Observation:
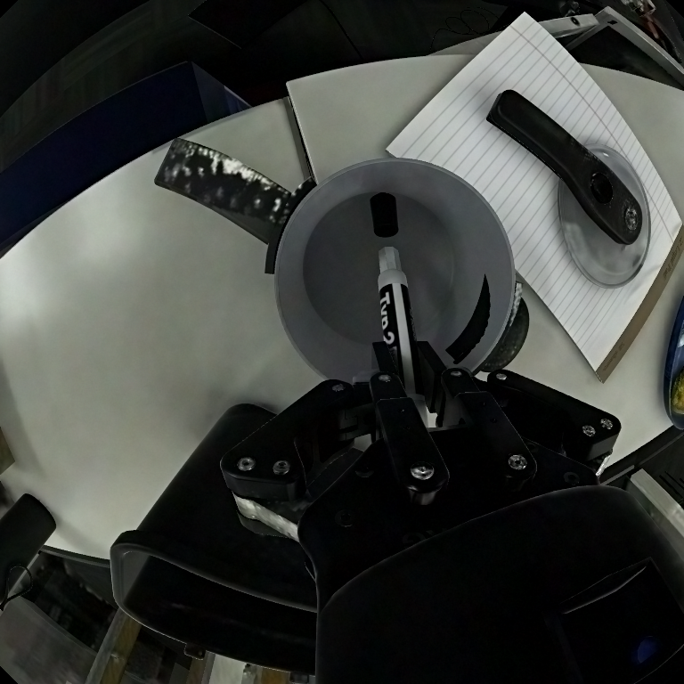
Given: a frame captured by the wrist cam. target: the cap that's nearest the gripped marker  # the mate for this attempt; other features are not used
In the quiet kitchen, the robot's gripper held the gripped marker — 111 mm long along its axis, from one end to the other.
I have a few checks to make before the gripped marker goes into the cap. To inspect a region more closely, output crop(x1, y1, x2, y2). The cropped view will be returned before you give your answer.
crop(330, 220, 440, 330)
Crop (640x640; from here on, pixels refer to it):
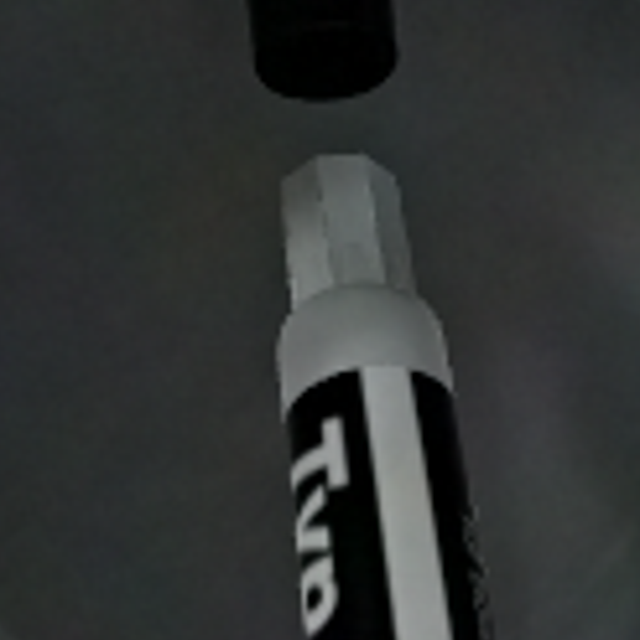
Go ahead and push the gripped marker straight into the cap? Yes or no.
No. Tilt the gripped marker's tail end 2 degrees left and 13 degrees away from the camera, pivoting on its leading end. Move the gripped marker 3.7 mm toward the camera. Then slide it straight in.
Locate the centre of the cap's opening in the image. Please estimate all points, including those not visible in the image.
x=326, y=64
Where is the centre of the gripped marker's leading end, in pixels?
x=337, y=194
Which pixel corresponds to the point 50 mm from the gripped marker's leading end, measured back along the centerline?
x=394, y=588
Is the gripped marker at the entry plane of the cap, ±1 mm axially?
No
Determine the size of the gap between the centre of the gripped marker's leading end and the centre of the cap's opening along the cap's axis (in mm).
14.6 mm
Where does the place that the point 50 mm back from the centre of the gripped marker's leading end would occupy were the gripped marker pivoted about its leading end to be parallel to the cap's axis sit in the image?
x=376, y=635
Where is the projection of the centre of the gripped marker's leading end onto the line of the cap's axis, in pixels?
x=338, y=176
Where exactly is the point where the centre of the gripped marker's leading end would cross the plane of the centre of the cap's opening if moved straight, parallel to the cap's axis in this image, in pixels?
x=325, y=83
